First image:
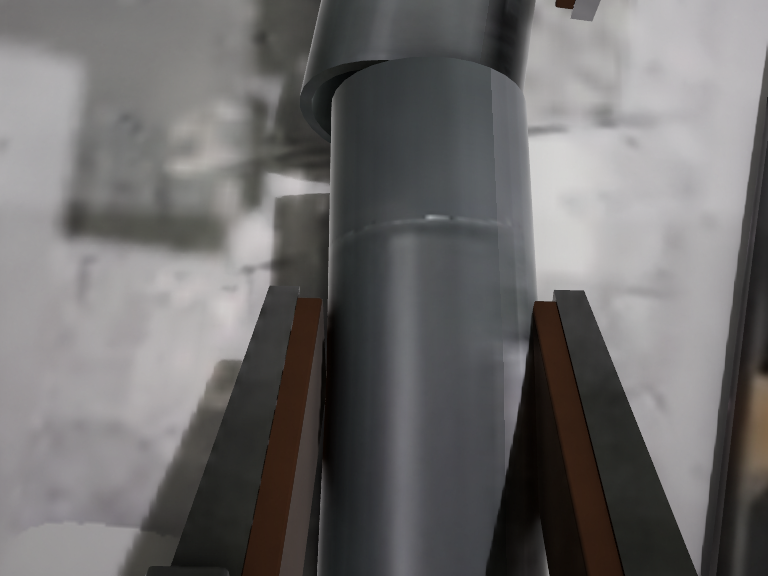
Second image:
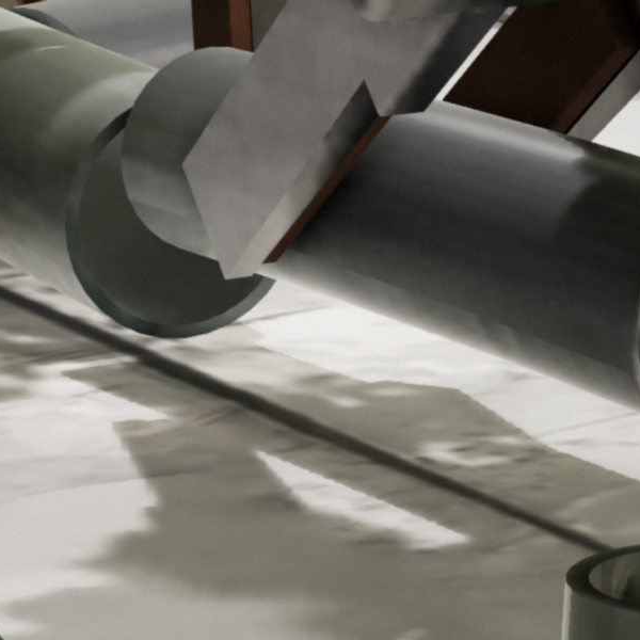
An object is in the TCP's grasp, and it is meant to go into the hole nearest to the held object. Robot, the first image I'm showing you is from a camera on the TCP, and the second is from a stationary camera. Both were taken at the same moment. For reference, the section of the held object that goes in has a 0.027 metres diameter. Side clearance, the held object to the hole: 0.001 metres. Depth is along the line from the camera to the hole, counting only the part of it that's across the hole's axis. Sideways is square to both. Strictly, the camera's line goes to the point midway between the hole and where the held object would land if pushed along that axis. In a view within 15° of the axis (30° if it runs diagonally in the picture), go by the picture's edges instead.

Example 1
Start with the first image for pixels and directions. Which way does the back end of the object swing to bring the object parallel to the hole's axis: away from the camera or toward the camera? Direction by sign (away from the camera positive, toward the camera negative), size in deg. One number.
1
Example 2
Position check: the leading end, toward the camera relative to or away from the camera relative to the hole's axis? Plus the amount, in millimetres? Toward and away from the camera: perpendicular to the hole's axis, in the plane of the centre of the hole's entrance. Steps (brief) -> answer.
The first image: leading end at (428, 110), hole at (408, 120)
The second image: leading end at (212, 149), hole at (182, 214)
Let g be the gap along the axis, d the offset away from the first image's camera, and s the offset to the right in the first image
s ≈ 2.7 mm
In the first image it looks -1.8 mm out along the axis: 0.88 g + 0.47 d - 0.01 s = -1.8
In the second image it looks -9.3 mm across the axis (down is positive): 0.89 d - 0.46 s = -9.3
Solving: g = 2.8 mm, d = -9.1 mm
So: Toward, 9.1 mm
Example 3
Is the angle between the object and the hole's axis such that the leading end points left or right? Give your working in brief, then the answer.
Leading end at (428, 110)
50 mm back along its center line: (423, 476)
If it were straight, that would be at (367, 471)
The difference has a component of 55.8 px right
At about 8.23 px/mm, that's 55.8 / 8.23 = 6.8 mm
Its back end leans asin(6.8 / 50) = 8° that way, so its leading end points left
So: Left
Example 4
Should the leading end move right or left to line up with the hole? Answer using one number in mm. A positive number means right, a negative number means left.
-2.7
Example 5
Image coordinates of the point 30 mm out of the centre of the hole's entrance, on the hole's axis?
(374, 310)
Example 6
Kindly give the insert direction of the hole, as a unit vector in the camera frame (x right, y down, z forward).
[0.16, -0.94, 0.29]
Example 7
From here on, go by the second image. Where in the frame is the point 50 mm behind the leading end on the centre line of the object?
(415, 214)
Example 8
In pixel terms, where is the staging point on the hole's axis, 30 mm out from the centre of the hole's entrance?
(269, 260)
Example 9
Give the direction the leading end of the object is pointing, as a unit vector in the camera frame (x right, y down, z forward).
[-0.51, -0.21, 0.83]
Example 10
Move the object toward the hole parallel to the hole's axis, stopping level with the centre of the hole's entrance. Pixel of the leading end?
(204, 145)
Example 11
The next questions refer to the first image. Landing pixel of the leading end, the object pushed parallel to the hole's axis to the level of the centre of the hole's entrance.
(431, 92)
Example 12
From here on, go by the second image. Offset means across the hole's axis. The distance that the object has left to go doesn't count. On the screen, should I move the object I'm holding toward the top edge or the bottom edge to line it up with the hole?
bottom
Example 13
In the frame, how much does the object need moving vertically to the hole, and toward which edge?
9.3 mm, toward the bottom edge
